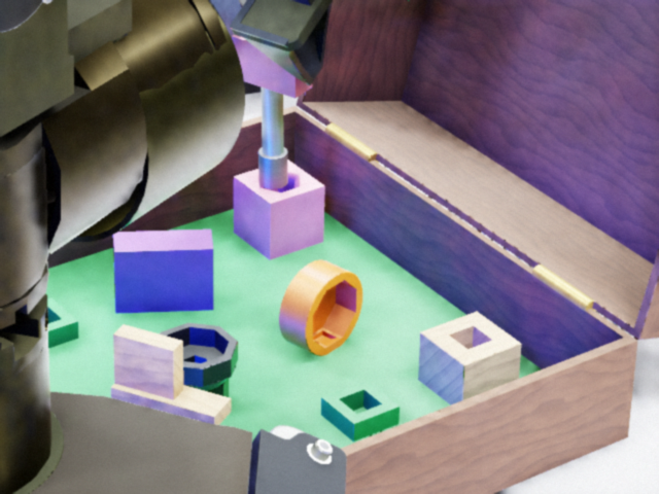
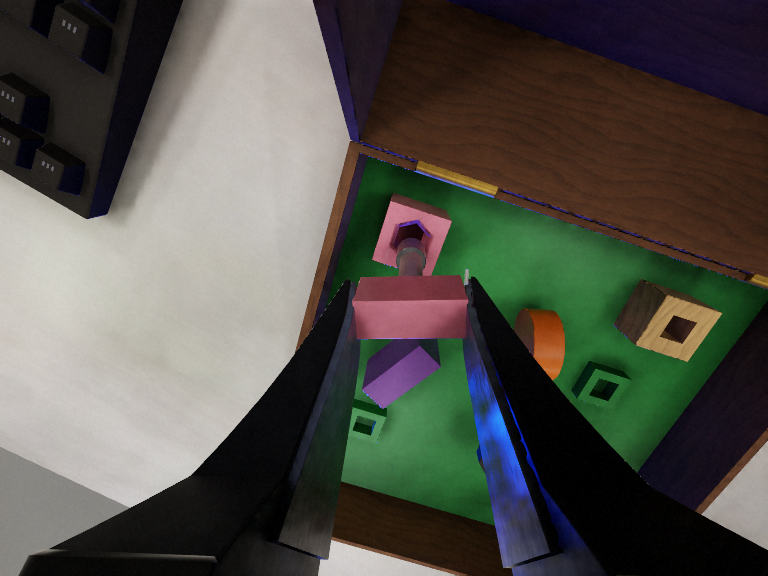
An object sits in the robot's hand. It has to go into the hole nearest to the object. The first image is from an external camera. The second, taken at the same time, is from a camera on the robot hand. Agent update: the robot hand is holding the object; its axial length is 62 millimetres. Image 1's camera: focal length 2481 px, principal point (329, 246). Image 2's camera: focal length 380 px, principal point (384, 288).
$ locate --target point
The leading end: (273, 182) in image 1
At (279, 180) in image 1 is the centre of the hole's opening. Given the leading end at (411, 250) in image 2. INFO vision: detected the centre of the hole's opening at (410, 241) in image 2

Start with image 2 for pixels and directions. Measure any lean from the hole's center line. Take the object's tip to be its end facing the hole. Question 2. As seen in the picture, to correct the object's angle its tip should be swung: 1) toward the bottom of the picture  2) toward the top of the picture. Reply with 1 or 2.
1

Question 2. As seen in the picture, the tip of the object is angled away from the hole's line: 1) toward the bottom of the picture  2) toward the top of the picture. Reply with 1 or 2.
2

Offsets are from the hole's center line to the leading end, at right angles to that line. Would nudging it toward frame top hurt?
No

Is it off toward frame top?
No
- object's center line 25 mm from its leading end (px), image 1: (272, 126)
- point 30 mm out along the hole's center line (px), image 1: (279, 112)
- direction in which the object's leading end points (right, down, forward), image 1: [0.00, 0.85, 0.52]
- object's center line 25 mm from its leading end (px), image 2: (410, 271)
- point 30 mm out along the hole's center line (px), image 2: (411, 262)
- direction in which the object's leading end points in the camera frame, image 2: [0.07, -0.38, 0.92]
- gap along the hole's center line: 1.0 mm
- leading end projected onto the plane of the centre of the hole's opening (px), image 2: (411, 250)
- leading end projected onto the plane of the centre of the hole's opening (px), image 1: (273, 184)

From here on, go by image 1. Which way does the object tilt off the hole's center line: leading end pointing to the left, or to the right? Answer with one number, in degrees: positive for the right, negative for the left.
1

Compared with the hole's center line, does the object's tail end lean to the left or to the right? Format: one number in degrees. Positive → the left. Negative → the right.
1

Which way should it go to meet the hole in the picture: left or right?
Right

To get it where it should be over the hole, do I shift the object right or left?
right

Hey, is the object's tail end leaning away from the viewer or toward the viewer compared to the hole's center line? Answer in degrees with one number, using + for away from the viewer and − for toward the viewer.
-1
